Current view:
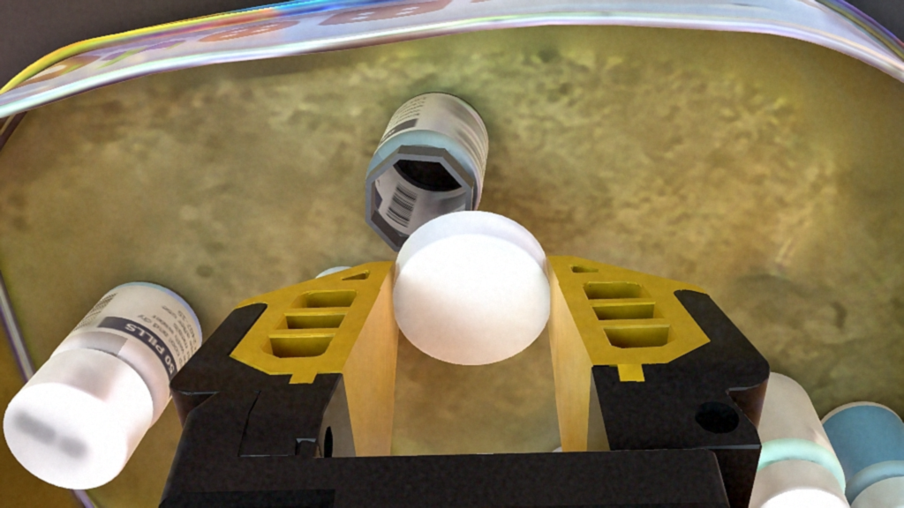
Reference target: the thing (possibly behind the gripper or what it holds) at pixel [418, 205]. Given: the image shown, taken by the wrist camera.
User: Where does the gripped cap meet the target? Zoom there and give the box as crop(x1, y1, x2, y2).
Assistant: crop(210, 20, 620, 430)
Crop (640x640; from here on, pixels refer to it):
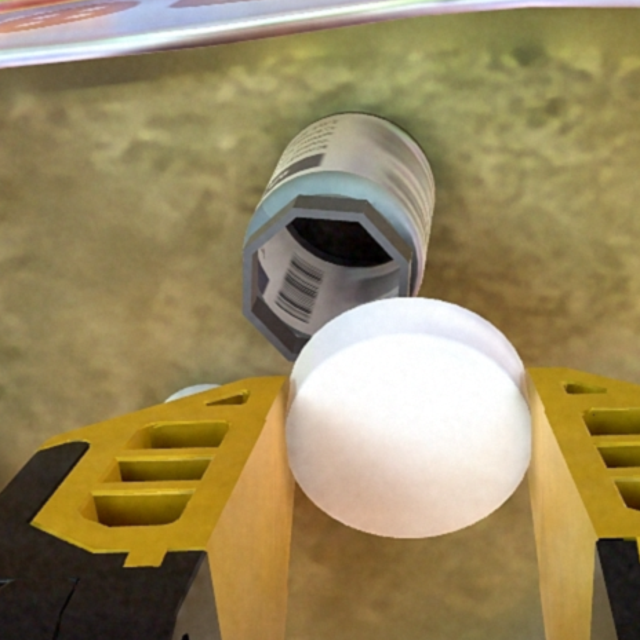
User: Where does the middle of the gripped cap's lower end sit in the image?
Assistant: (408, 398)
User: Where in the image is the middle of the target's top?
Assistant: (324, 289)
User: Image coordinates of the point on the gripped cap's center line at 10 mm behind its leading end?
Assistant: (408, 441)
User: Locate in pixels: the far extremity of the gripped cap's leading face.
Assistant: (383, 491)
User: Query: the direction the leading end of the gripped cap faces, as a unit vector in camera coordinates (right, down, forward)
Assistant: [0.01, -0.55, 0.84]
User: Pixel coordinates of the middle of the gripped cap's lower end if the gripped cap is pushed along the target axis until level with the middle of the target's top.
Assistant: (420, 314)
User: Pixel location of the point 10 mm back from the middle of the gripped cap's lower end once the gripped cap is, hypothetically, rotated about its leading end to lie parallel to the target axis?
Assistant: (403, 431)
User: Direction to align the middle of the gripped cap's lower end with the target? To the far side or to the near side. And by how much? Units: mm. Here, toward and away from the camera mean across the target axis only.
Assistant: near side, 0.6 mm
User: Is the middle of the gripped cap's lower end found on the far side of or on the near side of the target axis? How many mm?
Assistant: far side, 0.6 mm
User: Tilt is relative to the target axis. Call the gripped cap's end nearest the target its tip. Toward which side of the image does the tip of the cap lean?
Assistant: Left
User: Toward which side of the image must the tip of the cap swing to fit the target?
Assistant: Right
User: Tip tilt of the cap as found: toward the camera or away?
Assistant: As found, the tip is tilted 7° toward the camera.
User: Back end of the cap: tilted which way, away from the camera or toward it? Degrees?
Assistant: Away from the camera, 7°
